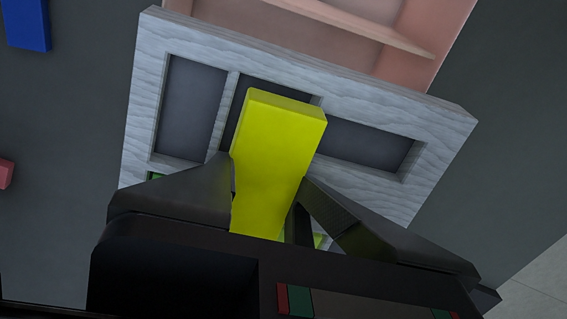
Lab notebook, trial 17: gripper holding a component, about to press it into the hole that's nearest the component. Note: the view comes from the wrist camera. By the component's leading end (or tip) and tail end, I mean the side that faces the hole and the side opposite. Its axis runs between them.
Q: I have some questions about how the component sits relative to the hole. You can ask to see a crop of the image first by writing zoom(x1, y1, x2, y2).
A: zoom(90, 0, 390, 300)
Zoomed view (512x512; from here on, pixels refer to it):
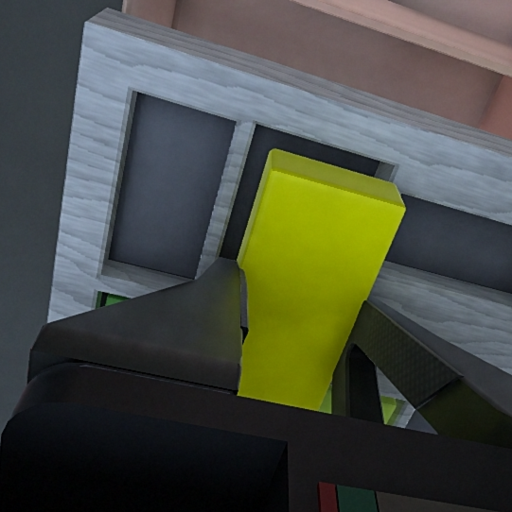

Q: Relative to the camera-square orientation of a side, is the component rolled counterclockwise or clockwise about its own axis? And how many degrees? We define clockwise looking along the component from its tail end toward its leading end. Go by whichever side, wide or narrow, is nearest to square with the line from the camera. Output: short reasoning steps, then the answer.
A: Across its leading end, its midline runs from (235, 262) to (352, 290)
Square to the camera, that would run from (234, 280) to (356, 273)
So it's rolled about 20° clockwise
=> 20° clockwise

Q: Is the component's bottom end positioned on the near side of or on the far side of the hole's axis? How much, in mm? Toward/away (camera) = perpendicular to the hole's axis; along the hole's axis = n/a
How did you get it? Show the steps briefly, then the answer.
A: Leading end at (295, 276), hole at (286, 263)
Gap along the axis ≈ 2.7 mm
Pushed straight in, it lands at (295, 270)
Its miss has a component of 7.4 px to the far side
Scale that way ≈ 3.58 px/mm
Offset = 7.4 / 3.58 = 2.1 mm
=> 2.1 mm to the far side

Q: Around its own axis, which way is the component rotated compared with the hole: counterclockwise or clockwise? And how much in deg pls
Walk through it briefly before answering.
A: Across its leading end, its midline runs from (235, 262) to (352, 290)
Matched to the hole, that would run from (235, 262) to (352, 290)
So it's rolled about 0°
=> 0°

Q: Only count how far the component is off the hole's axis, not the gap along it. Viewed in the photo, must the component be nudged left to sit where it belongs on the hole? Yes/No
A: Yes

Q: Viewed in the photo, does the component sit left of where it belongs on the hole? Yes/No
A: No
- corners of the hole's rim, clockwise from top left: (254, 121), (398, 165), (311, 372), (191, 347)
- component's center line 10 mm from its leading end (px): (296, 300)
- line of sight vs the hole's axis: 31°
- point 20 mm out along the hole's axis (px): (287, 312)
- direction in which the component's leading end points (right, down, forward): [-0.08, -0.51, 0.86]
